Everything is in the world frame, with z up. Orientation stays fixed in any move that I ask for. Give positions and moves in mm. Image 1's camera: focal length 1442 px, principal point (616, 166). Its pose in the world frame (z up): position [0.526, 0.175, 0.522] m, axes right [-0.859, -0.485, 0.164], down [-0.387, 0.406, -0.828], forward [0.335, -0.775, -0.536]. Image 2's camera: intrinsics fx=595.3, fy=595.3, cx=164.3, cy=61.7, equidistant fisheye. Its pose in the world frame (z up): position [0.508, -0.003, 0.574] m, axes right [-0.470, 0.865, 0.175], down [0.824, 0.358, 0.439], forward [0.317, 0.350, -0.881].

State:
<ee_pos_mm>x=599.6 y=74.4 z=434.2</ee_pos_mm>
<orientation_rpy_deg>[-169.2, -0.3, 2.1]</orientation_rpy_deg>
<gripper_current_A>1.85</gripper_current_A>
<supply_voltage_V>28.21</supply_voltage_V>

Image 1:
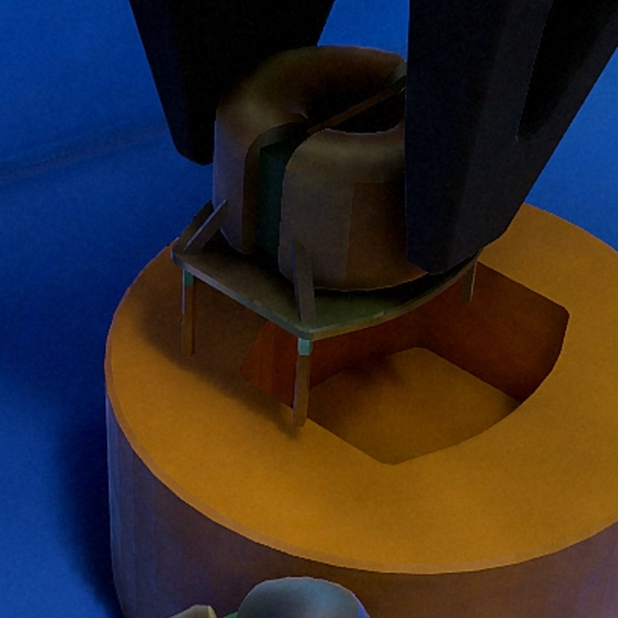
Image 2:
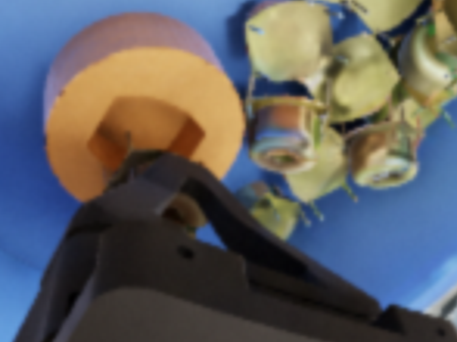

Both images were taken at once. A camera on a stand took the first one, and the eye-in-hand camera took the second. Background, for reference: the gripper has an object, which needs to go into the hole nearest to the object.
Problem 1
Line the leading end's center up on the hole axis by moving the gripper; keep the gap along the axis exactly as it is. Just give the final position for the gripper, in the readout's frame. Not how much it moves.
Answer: x=592.6 y=68.7 z=434.2
